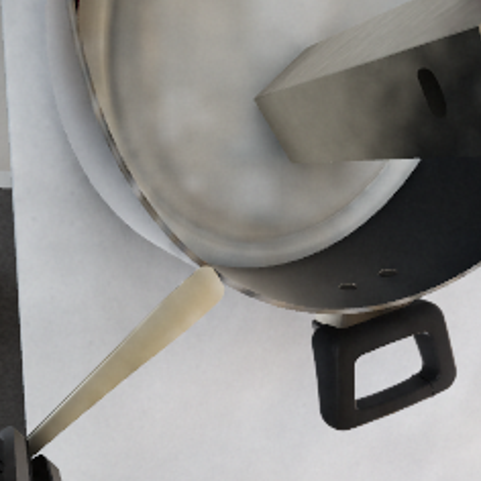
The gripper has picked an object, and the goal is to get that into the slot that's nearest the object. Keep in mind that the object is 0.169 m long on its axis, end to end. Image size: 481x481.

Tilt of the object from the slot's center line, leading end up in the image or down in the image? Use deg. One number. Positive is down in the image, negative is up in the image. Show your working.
Leading end at (217, 277)
50 mm back along its center line: (108, 377)
If it were straight, that would be at (111, 376)
The difference has a component of 0.7 px up in the image
At about 2.98 px/mm, that's 0.7 / 2.98 = 0.2 mm
Its back end leans asin(0.2 / 50) = 0° that way
Answer: 0
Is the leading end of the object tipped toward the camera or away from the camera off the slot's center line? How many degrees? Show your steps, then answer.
If it were straight, the object would be seen about 80° from end-on
It's seen about 68° from end-on
Its back end leans 80 - 68 = 12° toward the camera, so its leading end points away from the camera
Answer: Away, 12°
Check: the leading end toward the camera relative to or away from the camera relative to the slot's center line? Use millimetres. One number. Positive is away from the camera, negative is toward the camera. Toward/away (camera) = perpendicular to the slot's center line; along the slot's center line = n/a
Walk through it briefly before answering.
Leading end at (217, 277), slot at (433, 93)
Gap along the axis ≈ 87.7 mm
Pushed straight in, it lands at (421, 89)
Its miss has a component of 4.4 px away from the camera
Scale that way ≈ 2.84 px/mm
Offset = 4.4 / 2.84 = 1.5 mm
Answer: +1.5
